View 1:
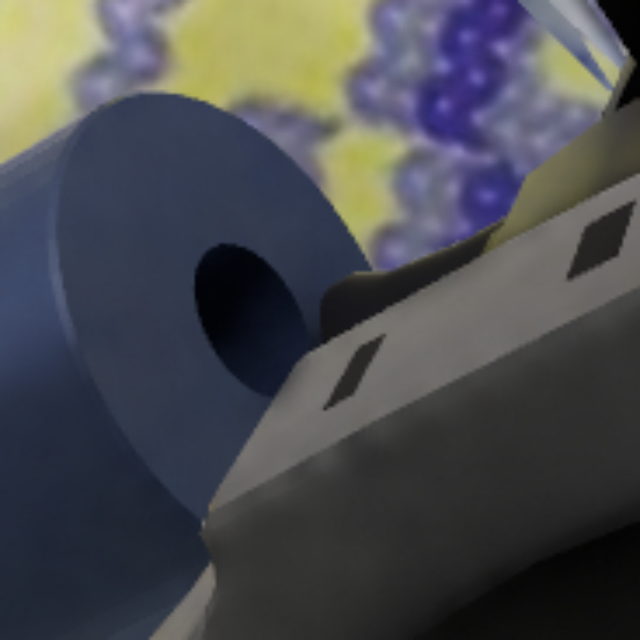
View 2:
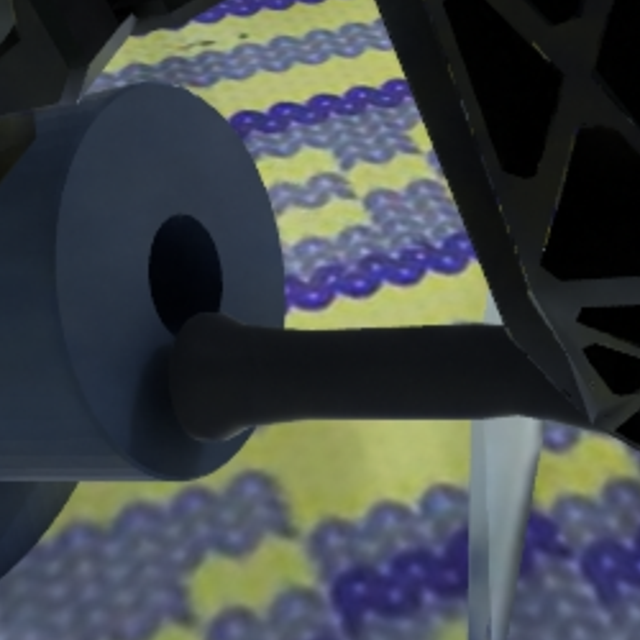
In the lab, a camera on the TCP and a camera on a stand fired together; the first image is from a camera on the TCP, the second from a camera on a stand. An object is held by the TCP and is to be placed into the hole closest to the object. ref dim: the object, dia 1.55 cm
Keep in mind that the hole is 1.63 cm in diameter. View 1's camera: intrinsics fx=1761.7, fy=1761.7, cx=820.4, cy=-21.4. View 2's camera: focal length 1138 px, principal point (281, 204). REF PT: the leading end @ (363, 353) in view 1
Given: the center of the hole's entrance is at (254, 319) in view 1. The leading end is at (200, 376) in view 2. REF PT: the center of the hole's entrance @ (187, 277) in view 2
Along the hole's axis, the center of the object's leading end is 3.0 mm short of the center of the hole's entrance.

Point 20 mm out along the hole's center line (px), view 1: (419, 229)
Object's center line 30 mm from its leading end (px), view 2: (427, 372)
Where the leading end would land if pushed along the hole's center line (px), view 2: (180, 377)
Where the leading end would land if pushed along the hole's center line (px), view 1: (340, 366)

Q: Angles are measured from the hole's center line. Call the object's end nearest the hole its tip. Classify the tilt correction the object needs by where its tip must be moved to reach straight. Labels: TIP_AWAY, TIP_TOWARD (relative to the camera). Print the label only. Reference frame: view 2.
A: TIP_AWAY

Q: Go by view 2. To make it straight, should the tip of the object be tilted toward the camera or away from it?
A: The tip should be tilted 2° away from the camera.

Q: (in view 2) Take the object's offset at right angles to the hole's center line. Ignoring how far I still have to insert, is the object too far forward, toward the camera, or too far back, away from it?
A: It's too far forward.

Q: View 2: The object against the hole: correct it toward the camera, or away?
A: away

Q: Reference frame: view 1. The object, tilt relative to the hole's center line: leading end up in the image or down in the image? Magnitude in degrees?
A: Down, 1°

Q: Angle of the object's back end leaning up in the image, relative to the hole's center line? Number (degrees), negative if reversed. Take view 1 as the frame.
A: 1
